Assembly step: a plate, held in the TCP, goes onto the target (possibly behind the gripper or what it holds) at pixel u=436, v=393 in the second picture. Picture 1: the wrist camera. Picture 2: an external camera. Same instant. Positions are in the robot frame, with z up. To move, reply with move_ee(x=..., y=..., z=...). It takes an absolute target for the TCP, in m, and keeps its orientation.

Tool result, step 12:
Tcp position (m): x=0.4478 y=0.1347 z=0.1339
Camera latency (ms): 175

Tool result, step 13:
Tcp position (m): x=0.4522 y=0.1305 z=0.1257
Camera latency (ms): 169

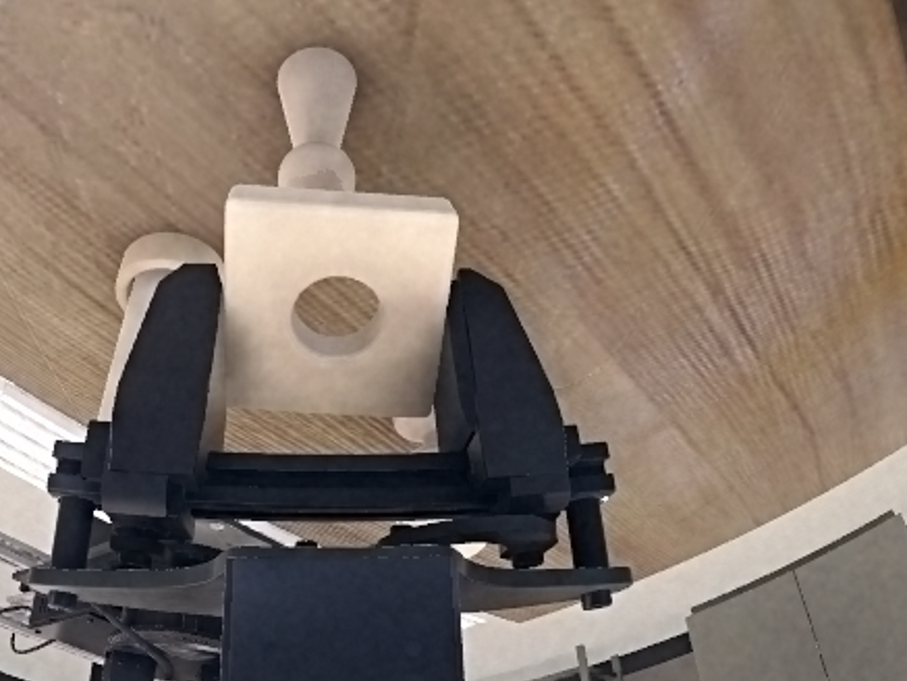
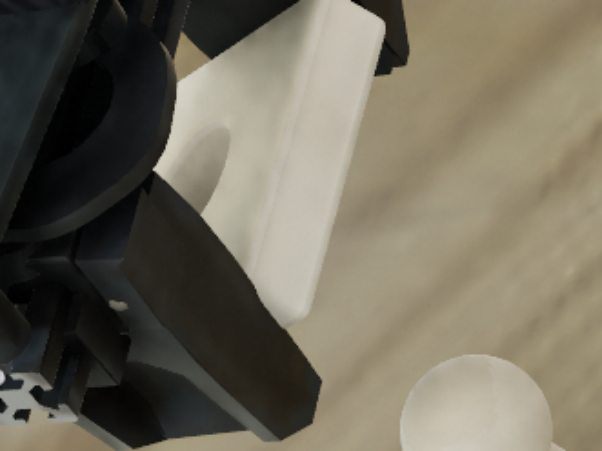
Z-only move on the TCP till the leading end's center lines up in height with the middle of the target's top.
move_ee(x=0.4522, y=0.1305, z=0.0894)
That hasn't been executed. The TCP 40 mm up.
move_ee(x=0.4522, y=0.1305, z=0.1657)
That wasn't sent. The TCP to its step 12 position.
move_ee(x=0.4478, y=0.1347, z=0.1339)
